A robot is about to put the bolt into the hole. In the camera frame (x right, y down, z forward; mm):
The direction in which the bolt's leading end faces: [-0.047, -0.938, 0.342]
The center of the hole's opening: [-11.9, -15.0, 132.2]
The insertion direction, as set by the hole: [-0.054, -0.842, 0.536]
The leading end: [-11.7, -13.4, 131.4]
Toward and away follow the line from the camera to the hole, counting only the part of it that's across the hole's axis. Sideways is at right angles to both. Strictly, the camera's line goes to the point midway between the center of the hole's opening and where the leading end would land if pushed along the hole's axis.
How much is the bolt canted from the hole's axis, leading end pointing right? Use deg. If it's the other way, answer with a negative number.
-1
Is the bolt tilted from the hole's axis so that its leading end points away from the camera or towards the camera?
towards
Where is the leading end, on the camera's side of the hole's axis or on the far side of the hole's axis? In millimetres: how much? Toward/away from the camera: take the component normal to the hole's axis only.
0.2 mm to the far side
